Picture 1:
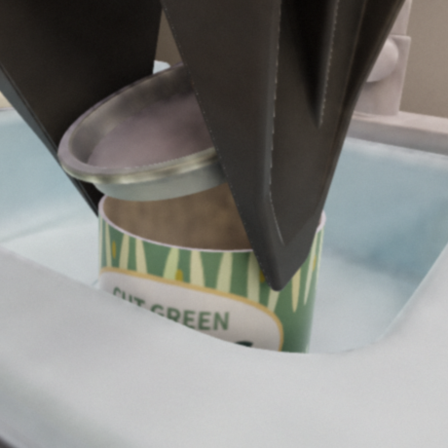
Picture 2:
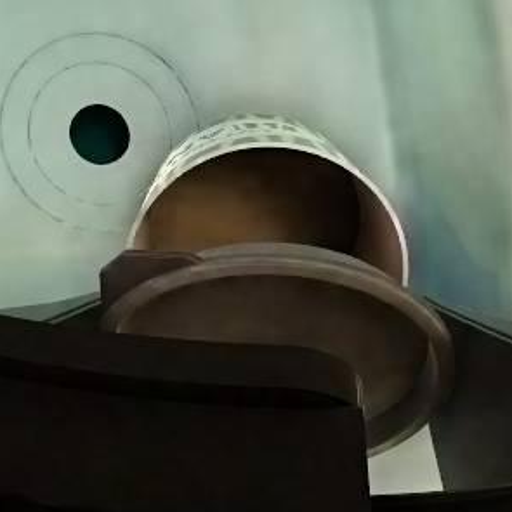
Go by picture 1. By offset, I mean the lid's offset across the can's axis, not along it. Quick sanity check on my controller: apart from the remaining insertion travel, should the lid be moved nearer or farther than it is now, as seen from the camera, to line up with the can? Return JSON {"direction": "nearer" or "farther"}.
{"direction": "farther"}
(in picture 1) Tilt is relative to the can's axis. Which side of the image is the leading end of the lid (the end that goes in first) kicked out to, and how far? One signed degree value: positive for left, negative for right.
-21°
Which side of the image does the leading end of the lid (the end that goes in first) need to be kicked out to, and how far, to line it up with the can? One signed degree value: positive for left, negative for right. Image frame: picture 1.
21°
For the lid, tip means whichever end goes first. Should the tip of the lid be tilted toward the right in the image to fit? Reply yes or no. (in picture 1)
no
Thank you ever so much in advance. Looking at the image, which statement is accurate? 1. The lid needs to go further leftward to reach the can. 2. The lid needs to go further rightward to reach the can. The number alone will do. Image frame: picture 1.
2
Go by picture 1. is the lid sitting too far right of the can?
no
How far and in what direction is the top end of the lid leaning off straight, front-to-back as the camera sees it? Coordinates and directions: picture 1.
14° toward the camera
